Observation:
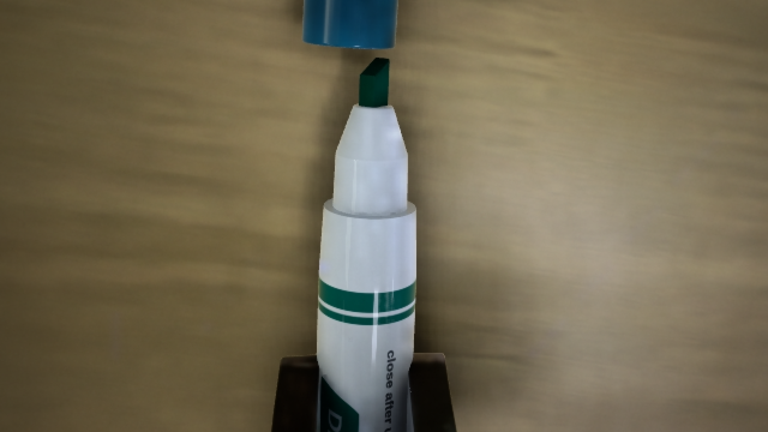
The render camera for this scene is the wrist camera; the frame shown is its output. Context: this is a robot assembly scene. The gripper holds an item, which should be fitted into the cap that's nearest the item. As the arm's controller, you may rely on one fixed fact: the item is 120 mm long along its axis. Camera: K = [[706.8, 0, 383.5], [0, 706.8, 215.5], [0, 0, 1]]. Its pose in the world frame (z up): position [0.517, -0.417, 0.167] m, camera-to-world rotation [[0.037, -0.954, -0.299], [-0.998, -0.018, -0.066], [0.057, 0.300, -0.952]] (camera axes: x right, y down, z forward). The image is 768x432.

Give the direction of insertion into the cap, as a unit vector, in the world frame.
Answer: [1.00, -0.03, -0.01]
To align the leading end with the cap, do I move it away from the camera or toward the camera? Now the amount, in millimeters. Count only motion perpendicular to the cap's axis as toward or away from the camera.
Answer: Can't tell exactly from this view: somewhere between 9.0 mm toward and 5.0 mm away. I'd look again from closer, or from another side.
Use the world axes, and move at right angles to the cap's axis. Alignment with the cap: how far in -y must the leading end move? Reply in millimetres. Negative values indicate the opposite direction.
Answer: -4.8
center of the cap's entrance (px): (348, 45)
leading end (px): (377, 58)
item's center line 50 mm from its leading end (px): (368, 340)
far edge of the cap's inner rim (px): (349, 43)
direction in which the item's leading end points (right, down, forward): [0.04, -0.96, -0.28]
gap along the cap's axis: 1.8 mm
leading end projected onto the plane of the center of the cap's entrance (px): (378, 46)
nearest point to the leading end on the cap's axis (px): (348, 56)
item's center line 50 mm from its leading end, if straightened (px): (359, 339)
